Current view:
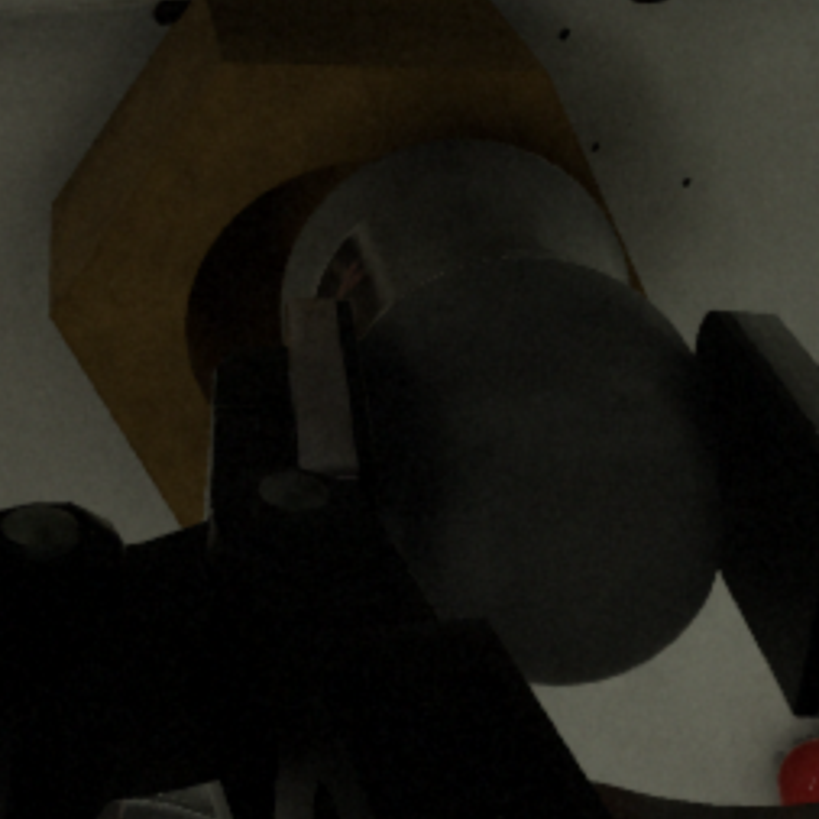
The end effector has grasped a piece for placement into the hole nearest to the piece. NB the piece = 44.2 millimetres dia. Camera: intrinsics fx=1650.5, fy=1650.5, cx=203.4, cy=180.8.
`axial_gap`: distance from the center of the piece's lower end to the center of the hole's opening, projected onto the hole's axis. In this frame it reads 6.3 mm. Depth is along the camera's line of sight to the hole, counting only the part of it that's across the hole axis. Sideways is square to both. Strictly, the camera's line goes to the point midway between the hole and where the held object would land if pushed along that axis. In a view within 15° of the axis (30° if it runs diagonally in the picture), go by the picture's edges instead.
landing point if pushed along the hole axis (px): [442, 283]
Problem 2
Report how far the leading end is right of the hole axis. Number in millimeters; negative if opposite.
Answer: 12
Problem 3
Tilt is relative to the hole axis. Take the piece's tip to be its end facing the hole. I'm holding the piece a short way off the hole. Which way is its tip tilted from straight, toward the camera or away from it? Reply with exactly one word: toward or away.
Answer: away
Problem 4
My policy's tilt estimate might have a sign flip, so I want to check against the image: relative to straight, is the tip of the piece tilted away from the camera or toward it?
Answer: The tip is tilted away from the camera.
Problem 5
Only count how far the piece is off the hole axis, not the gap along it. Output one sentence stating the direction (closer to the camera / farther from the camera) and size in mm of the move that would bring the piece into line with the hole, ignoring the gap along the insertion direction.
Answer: Move it 1 mm farther from the camera.
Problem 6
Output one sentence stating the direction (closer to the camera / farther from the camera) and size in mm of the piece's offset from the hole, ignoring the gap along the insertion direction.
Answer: The piece is 1 mm closer to the camera.
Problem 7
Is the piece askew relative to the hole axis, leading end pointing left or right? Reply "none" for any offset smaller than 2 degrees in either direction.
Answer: none
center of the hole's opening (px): [360, 322]
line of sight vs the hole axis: 30 degrees
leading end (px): [452, 305]
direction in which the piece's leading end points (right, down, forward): [0.00, -0.23, 0.97]
